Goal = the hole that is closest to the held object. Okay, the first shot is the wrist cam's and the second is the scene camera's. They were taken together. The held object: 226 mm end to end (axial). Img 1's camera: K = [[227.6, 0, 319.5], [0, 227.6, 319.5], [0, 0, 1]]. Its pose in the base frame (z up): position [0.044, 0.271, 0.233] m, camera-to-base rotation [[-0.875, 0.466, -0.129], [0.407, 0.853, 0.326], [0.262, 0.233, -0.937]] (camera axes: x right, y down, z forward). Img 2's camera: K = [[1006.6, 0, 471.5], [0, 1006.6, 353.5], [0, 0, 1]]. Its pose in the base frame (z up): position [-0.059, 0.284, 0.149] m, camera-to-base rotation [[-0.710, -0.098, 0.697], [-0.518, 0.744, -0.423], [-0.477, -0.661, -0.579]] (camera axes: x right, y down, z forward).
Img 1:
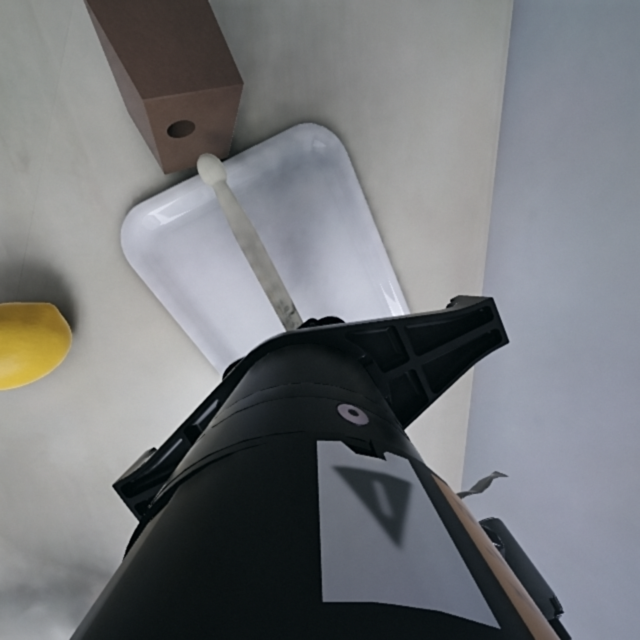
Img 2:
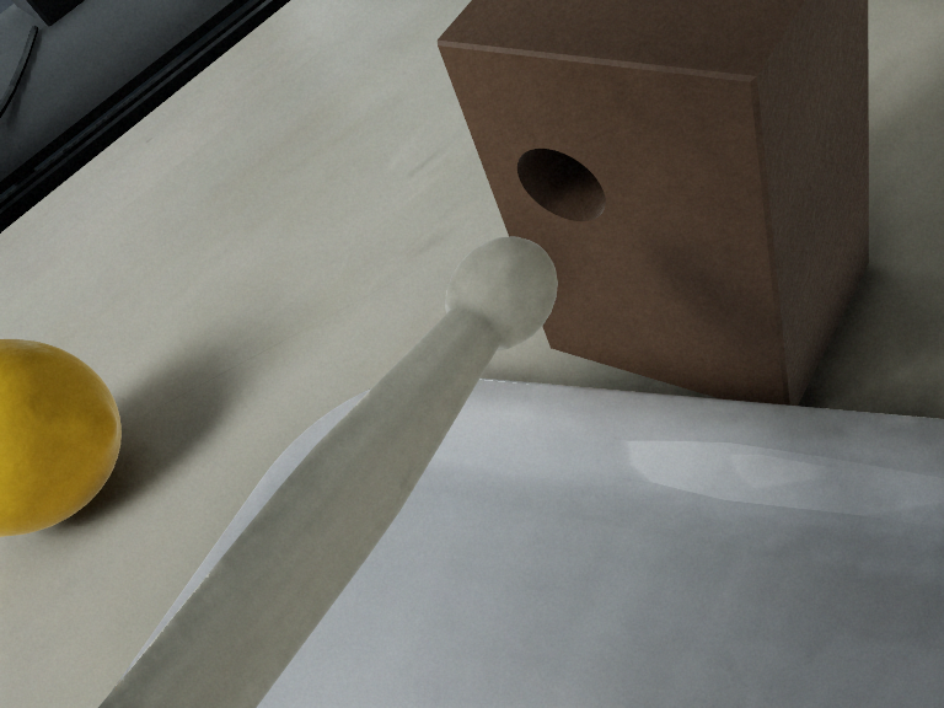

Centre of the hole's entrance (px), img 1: (181, 129)
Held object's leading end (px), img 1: (203, 155)
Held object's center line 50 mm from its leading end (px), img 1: (247, 237)
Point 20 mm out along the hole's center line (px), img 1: (201, 167)
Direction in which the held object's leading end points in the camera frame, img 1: [-0.42, -0.86, -0.27]
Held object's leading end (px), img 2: (534, 251)
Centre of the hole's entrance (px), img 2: (560, 185)
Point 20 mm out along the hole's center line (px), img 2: (496, 275)
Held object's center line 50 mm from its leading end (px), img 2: (332, 510)
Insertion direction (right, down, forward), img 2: [0.52, -0.74, 0.42]
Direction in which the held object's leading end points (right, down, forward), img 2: [0.54, -0.71, 0.46]
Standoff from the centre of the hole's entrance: 14.9 mm
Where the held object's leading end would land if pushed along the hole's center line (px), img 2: (581, 184)
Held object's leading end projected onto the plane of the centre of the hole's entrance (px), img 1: (188, 126)
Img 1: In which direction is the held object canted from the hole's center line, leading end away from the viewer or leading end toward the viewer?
Away
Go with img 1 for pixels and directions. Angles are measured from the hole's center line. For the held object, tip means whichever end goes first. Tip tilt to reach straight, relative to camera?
3° toward the camera.
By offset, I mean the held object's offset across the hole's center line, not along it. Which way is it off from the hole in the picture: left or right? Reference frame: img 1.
Right
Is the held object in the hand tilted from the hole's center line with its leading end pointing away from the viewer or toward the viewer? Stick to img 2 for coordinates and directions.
Away
